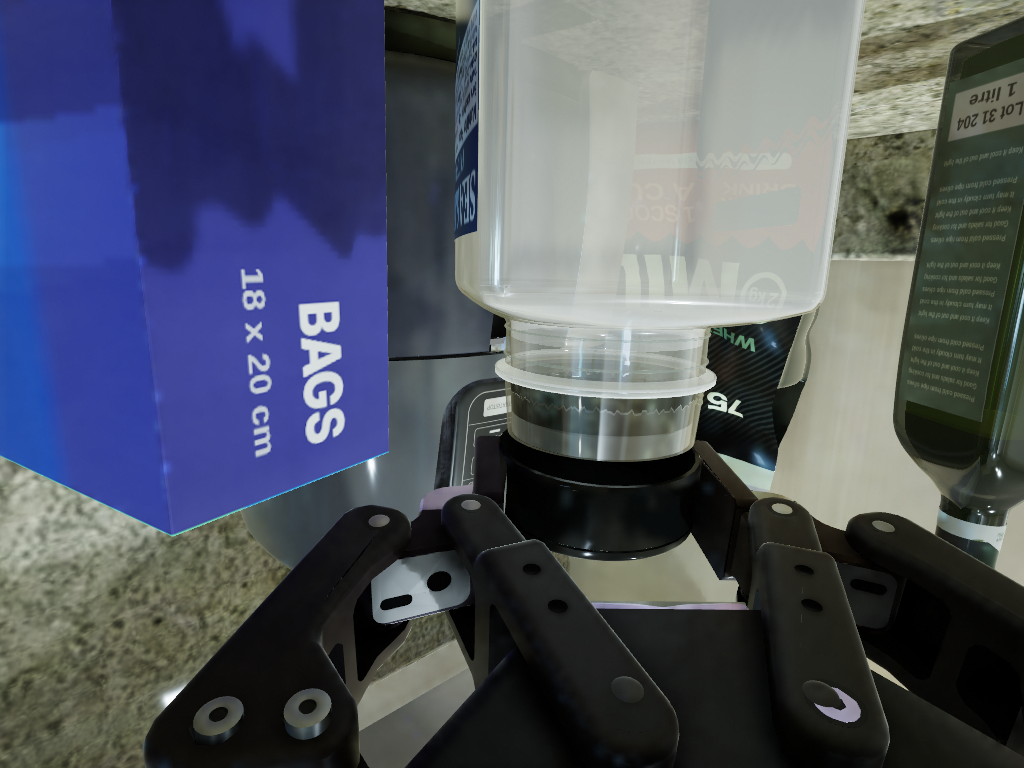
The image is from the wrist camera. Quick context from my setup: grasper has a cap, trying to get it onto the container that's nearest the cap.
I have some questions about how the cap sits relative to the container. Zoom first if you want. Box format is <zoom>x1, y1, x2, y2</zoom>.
<zoom>450, 270, 790, 610</zoom>
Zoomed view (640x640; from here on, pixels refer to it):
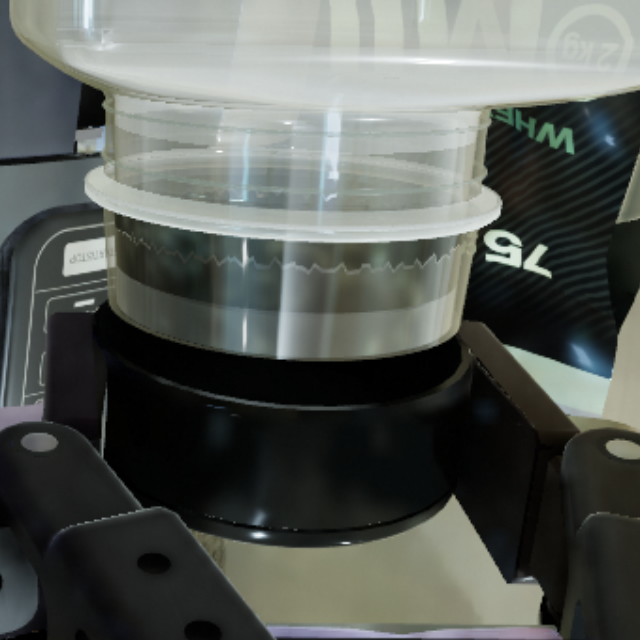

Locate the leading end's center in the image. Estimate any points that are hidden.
(277, 329)

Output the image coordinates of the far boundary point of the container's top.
(282, 261)

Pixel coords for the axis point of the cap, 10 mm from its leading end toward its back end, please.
(272, 392)

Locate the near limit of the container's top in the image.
(277, 360)

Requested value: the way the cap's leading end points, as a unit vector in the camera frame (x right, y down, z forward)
[0.04, -0.96, -0.26]

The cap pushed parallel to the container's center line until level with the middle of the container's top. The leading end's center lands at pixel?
(279, 295)

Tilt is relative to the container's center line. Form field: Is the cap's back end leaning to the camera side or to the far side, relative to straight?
The back end leans 3° to the far side.

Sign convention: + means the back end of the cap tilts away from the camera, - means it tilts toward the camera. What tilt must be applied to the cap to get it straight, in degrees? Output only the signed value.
-3

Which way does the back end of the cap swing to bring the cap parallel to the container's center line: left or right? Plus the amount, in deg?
1° right

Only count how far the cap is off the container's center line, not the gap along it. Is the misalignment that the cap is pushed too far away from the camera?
Yes

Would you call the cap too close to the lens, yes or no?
No
